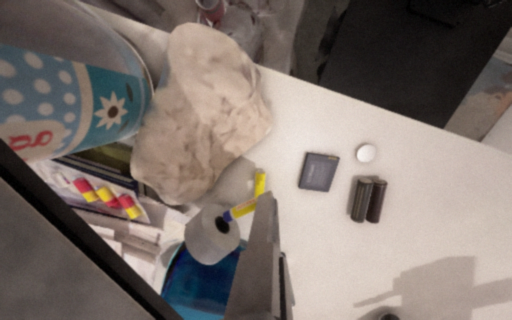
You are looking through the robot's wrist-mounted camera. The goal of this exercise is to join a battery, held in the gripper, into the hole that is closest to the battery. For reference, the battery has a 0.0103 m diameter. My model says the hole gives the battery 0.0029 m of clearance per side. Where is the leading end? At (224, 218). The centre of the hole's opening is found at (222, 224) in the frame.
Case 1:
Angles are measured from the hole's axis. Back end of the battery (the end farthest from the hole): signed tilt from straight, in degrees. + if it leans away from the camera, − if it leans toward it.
8°
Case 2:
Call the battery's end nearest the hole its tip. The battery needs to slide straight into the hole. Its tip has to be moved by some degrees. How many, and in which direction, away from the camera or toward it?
8 degrees, away from the camera.
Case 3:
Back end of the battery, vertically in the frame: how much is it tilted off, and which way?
15°, down
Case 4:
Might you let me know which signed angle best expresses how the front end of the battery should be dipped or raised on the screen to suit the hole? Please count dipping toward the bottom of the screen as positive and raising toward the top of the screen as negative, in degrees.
+15°
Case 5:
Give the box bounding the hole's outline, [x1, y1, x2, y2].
[215, 217, 228, 232]
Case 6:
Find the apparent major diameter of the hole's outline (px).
17 px
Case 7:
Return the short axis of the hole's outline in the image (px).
11 px
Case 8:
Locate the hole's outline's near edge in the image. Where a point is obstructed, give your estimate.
(218, 228)
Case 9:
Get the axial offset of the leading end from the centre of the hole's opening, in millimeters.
6.7 mm
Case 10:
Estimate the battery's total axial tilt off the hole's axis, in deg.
17°
